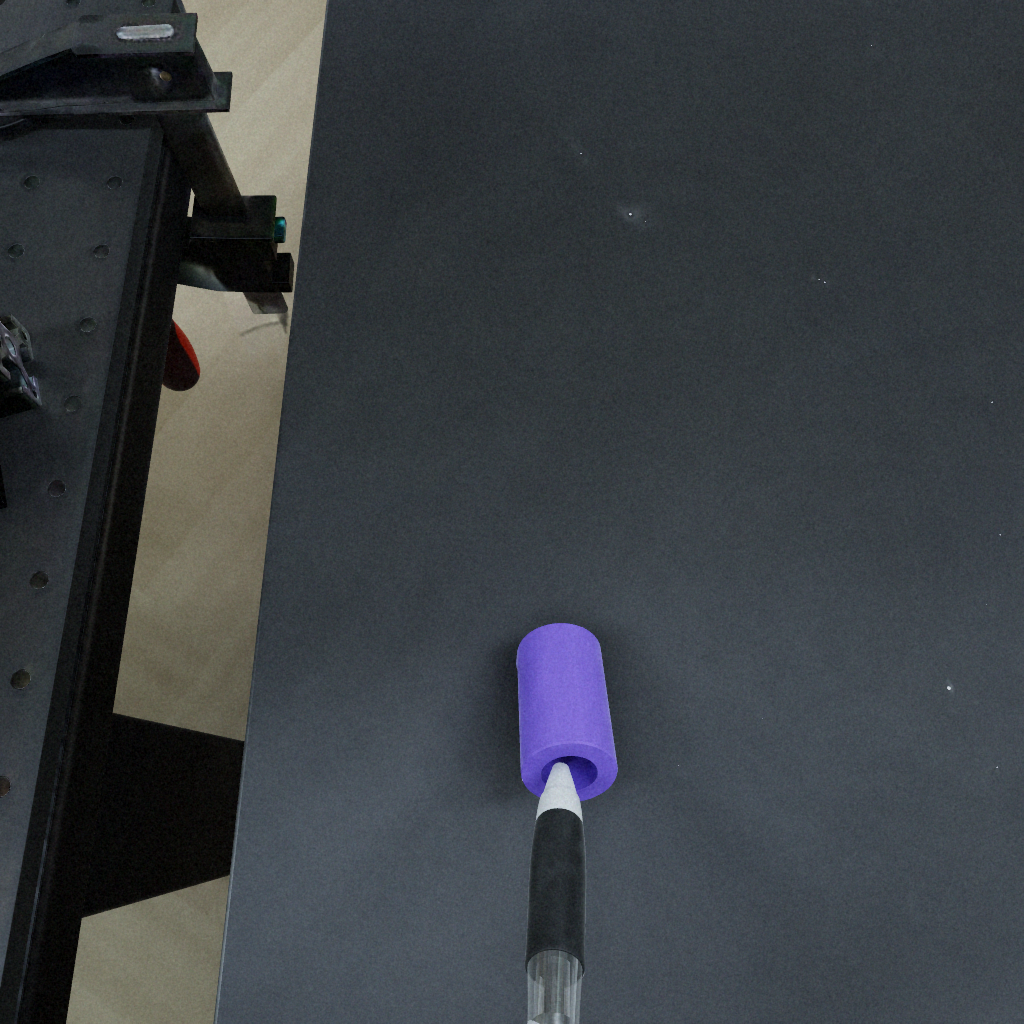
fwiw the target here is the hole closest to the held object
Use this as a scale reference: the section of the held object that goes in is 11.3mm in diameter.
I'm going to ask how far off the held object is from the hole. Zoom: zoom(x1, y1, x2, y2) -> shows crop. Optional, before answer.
zoom(430, 740, 660, 970)
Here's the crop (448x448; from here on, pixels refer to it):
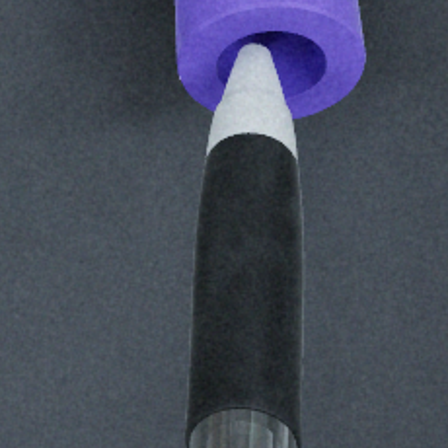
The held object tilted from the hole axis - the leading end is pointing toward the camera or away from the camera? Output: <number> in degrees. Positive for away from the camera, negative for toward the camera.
12
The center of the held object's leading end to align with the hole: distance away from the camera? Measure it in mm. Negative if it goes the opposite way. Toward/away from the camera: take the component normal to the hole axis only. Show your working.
Leading end at (254, 54), hole at (271, 66)
Gap along the axis ≈ 1.3 mm
Pushed straight in, it lands at (254, 45)
Its miss has a component of 21.8 px toward the camera
Scale that way ≈ 4.99 px/mm
Offset = 21.8 / 4.99 = 4.4 mm
=> 4.4
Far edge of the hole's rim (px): (274, 99)
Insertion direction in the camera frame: [-0.02, -0.59, 0.81]
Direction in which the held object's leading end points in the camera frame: [0.07, -0.41, 0.91]
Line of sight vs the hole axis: 54°
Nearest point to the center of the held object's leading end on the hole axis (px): (272, 75)
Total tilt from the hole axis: 13°
